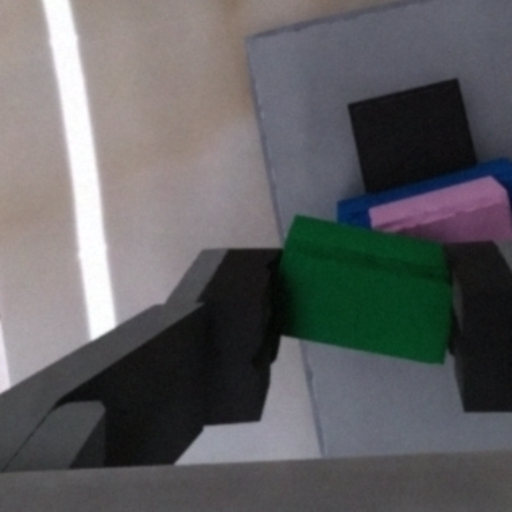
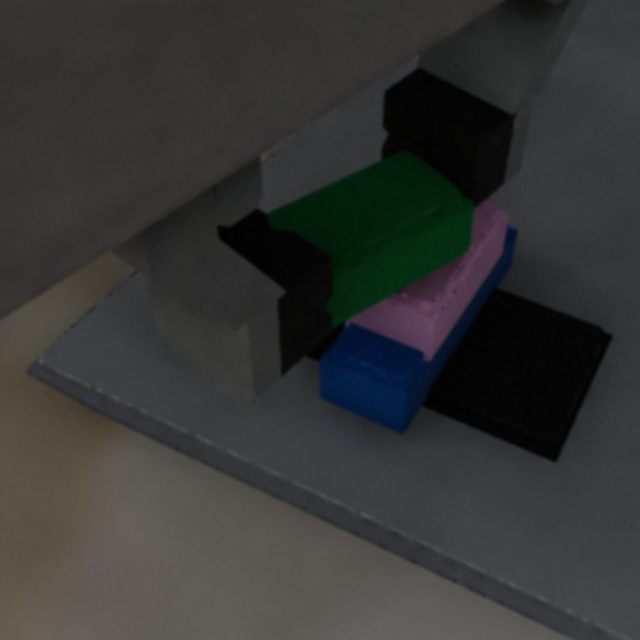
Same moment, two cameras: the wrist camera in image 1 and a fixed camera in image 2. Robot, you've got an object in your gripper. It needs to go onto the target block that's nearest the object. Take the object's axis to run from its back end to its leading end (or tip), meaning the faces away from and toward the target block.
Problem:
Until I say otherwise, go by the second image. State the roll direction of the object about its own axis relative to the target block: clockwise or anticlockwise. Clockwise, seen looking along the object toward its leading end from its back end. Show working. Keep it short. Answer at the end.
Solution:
Across its leading end, its midline runs from (266, 314) to (437, 222)
Matched to the target block, that would run from (299, 336) to (406, 205)
So it's rolled about 24° clockwise
Final answer: clockwise

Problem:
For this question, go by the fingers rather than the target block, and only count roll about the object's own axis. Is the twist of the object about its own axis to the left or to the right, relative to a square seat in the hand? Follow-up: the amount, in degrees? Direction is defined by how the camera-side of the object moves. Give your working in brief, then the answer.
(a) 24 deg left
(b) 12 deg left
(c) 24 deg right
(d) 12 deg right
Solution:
Across its leading end, its midline runs from (266, 314) to (437, 222)
Square in the fingers, that would run from (281, 327) to (422, 212)
So it's rolled about 12° to the left
Final answer: b

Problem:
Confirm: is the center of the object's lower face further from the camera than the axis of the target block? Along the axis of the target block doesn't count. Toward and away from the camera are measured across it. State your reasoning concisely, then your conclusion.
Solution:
The second image: leading end at (357, 265), target block at (433, 238)
The first image: leading end at (364, 270), target block at (450, 248)
Let g be the gap along the axis, d the offset away from the second image's camera, and s the offset to the right in the second image
s ≈ -11.9 mm
In the second image it looks -5.3 mm out along the axis: 0.77 g + 0.64 d + 0.03 s = -5.3
In the first image it looks -17.2 mm across the axis (right is positive): 0.99 d + 0.16 s = -17.2
Solving: g = 6.4 mm, d = -15.5 mm
Final answer: no

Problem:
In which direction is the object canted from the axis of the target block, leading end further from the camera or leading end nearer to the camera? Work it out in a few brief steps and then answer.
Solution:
If it were straight, the object would be seen about 48° from end-on
It's seen about 45° from end-on
Its back end leans 48 - 45 = 3° nearer to the camera, so its leading end points further from the camera
Final answer: further
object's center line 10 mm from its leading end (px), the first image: (364, 303)
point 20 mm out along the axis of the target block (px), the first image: (482, 307)
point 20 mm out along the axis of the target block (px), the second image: (443, 140)
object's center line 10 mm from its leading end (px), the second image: (356, 216)
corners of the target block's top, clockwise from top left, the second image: (434, 181), (504, 206), (431, 306), (353, 275)
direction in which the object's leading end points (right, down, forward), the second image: [-0.07, 0.74, 0.67]
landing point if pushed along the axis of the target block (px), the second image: (356, 297)
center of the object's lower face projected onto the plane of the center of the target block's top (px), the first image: (362, 252)
